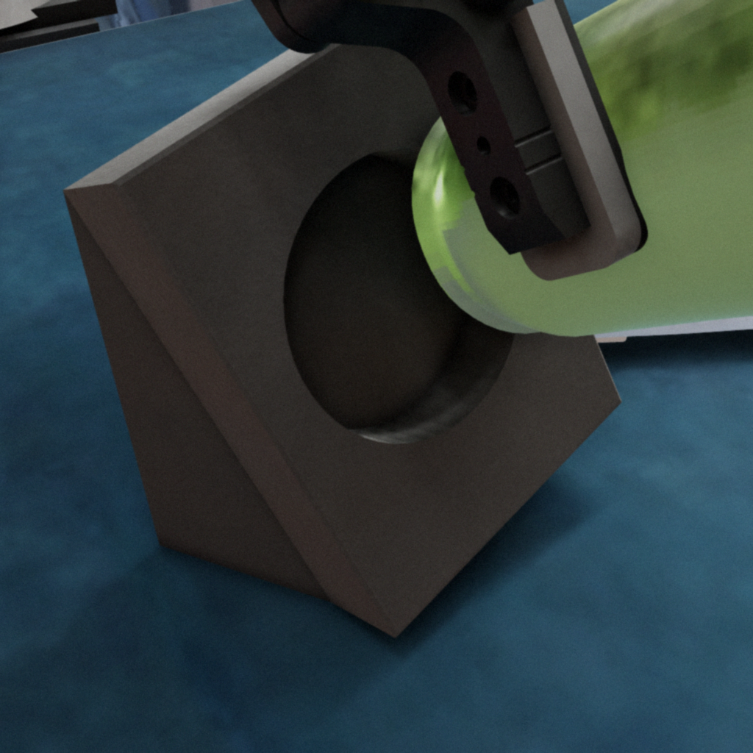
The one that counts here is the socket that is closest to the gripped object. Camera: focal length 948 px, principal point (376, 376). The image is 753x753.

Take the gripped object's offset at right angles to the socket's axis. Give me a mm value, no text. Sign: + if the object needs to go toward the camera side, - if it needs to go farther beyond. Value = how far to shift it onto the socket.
22.5
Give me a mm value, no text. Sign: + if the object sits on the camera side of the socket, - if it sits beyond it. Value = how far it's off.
-22.5
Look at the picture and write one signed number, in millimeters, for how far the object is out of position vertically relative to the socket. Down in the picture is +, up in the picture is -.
-18.6 mm
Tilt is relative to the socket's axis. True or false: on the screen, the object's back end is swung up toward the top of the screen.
True
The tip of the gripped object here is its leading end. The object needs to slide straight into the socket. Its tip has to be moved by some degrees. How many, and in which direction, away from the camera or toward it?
8 degrees, toward the camera.
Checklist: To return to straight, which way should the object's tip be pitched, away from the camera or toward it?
The tip should be pitched 8° toward the camera.
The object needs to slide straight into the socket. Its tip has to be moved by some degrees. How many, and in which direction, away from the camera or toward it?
8 degrees, toward the camera.
